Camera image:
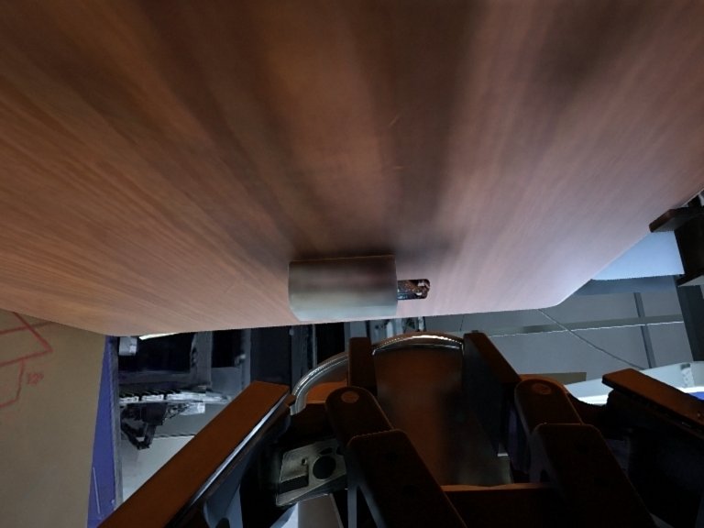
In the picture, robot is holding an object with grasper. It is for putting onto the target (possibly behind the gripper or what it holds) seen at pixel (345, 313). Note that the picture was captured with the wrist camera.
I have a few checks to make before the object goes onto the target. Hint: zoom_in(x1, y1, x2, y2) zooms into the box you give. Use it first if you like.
zoom_in(210, 198, 540, 528)
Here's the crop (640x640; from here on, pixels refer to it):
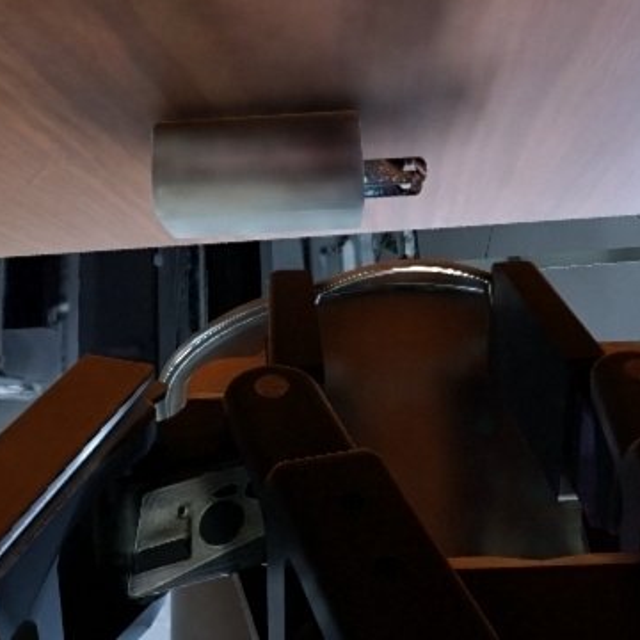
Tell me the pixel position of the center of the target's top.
(263,224)
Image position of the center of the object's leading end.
(371,388)
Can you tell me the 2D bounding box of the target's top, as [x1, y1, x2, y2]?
[152, 205, 366, 241]
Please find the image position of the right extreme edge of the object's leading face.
(589,369)
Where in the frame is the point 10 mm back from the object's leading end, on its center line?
(376,430)
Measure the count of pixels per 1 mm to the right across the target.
4.2
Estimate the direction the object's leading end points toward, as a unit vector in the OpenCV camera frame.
[-0.06, -0.75, 0.66]
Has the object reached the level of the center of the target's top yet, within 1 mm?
No
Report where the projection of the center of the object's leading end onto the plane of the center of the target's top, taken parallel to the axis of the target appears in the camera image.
(359,218)
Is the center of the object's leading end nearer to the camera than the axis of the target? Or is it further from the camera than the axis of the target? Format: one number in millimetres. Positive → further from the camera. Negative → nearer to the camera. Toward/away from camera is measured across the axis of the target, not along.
-1.0
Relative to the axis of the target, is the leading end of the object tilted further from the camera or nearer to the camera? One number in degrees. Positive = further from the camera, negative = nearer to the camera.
24
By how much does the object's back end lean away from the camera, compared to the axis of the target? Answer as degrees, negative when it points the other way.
-24
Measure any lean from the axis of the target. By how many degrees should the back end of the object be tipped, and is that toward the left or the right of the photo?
2°, toward the left.
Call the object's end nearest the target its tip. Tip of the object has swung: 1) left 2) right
1
